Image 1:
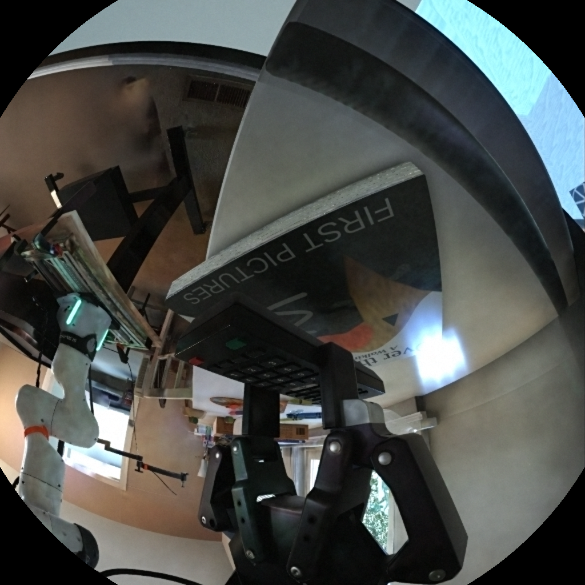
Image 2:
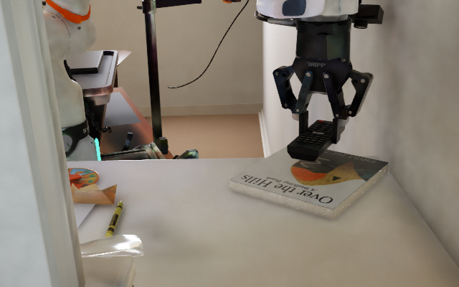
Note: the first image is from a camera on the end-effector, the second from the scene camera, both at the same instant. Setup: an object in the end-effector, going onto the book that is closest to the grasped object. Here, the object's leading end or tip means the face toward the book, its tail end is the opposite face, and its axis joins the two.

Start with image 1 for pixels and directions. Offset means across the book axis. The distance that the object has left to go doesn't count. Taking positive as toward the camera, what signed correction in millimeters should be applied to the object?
-26 mm
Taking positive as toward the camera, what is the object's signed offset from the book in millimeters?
+26 mm
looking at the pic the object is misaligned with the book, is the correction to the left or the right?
to the right
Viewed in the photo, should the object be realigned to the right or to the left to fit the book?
Right
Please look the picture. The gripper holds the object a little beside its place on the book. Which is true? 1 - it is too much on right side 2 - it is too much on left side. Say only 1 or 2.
2
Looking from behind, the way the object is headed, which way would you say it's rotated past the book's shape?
Counterclockwise.
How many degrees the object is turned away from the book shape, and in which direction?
9.0° counterclockwise
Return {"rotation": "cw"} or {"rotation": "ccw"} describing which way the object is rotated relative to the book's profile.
{"rotation": "ccw"}
